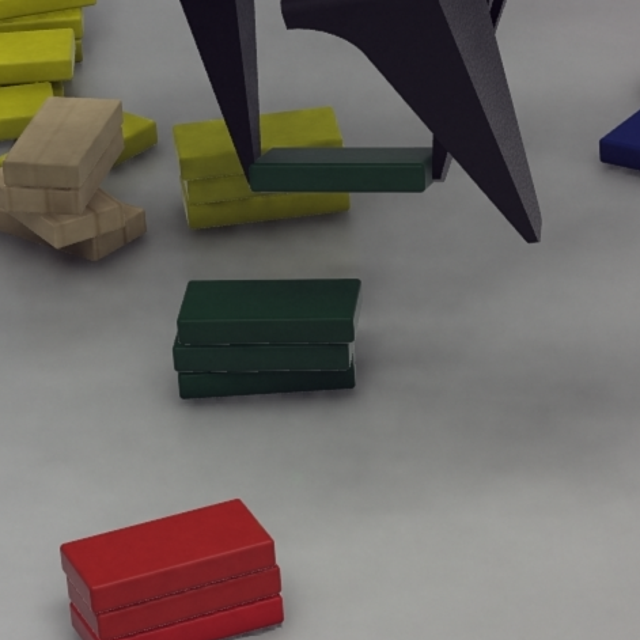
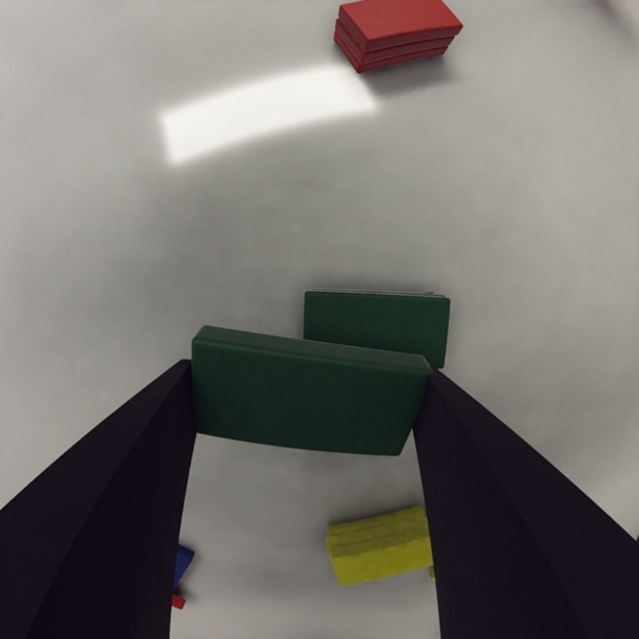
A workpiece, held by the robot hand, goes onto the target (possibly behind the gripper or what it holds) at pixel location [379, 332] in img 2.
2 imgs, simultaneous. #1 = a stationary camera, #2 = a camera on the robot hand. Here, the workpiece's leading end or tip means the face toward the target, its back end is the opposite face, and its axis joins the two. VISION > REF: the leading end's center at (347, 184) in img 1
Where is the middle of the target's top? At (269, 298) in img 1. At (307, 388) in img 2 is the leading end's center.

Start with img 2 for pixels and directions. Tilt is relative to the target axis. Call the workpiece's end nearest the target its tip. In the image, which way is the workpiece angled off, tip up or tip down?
Tip up
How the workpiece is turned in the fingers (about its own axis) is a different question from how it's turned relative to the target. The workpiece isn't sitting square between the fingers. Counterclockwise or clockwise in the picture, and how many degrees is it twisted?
Clockwise, 7°
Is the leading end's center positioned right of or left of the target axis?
left
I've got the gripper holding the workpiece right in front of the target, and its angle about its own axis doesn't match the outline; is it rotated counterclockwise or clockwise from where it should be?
It's rotated 7° clockwise from where it should be.
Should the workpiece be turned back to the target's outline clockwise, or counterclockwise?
counterclockwise
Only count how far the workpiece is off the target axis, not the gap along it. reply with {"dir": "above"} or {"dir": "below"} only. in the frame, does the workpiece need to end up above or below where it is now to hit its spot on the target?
{"dir": "above"}
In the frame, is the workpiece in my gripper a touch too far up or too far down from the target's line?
down
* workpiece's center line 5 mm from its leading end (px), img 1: (346, 163)
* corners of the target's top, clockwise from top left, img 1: (186, 278), (362, 276), (353, 318), (174, 320)
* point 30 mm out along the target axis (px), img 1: (259, 184)
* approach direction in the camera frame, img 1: [0.07, 0.88, 0.47]
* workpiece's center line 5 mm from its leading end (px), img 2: (307, 403)
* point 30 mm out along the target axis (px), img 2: (414, 359)
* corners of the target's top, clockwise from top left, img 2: (303, 289), (452, 297), (445, 370), (301, 368)
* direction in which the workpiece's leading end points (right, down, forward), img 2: [-0.03, -0.37, 0.93]
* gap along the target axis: 26.3 mm
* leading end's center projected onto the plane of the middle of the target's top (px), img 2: (307, 355)
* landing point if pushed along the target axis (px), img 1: (354, 283)
